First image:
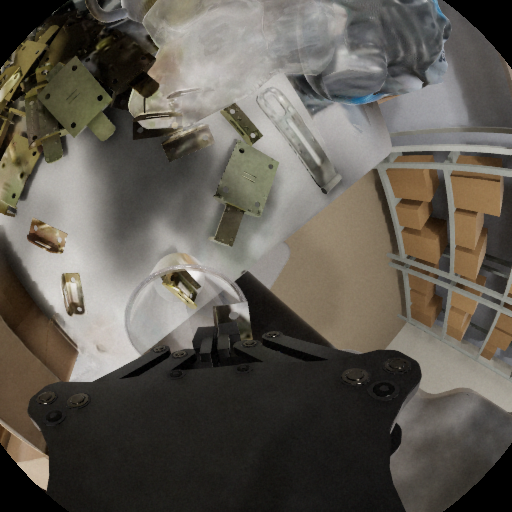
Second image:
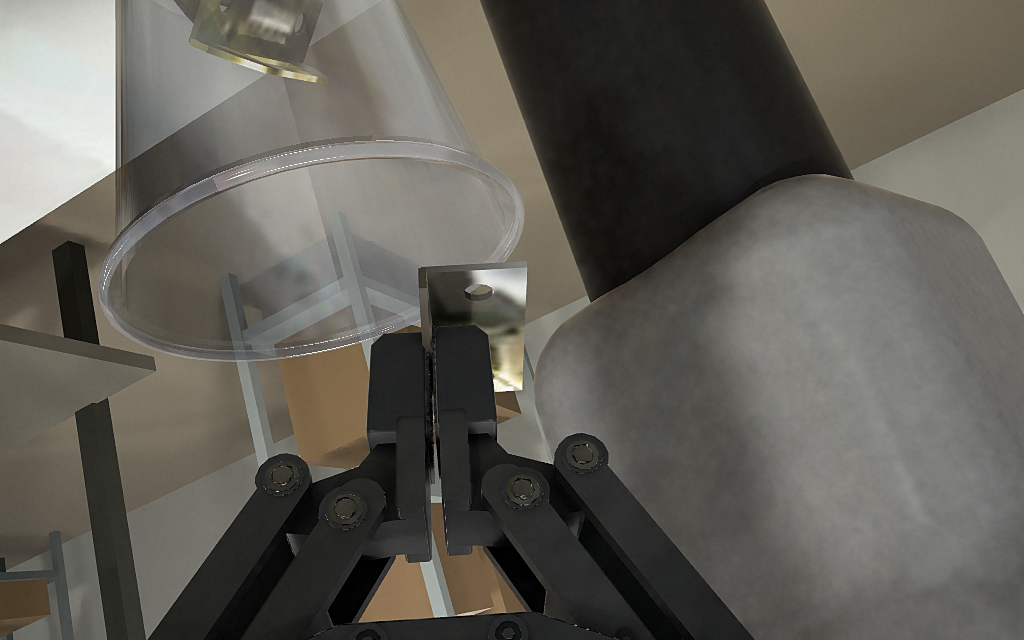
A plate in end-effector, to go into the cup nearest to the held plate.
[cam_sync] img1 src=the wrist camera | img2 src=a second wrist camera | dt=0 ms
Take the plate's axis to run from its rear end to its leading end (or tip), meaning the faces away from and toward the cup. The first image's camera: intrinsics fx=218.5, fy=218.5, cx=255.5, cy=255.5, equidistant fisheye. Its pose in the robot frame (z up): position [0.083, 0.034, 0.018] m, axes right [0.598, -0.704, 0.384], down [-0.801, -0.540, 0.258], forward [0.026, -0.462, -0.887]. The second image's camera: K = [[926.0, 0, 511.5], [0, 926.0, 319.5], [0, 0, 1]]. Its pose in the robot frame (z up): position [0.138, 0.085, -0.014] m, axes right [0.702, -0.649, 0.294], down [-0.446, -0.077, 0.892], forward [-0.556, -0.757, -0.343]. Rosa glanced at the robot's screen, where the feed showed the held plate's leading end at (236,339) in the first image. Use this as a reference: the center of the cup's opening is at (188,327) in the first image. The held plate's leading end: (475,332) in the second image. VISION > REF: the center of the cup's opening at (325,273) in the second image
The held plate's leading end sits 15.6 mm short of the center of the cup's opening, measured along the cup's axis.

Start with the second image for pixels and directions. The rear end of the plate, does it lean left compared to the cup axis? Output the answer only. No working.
yes

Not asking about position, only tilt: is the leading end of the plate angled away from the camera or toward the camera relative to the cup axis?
away

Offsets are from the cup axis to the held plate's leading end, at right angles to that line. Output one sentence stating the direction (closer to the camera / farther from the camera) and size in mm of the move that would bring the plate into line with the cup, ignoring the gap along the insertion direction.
Move it 5.0 mm closer to the camera.

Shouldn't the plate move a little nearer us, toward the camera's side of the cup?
Yes
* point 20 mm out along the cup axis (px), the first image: (194,350)
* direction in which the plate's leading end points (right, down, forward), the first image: [-0.15, -0.12, 0.98]
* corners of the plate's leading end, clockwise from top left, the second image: (418,266), (526,260), (521,384), (434,390)
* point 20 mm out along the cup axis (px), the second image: (353,382)
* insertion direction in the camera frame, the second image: [-0.29, -0.89, 0.34]
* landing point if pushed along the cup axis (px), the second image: (450,252)
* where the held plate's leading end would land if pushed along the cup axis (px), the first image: (227,323)
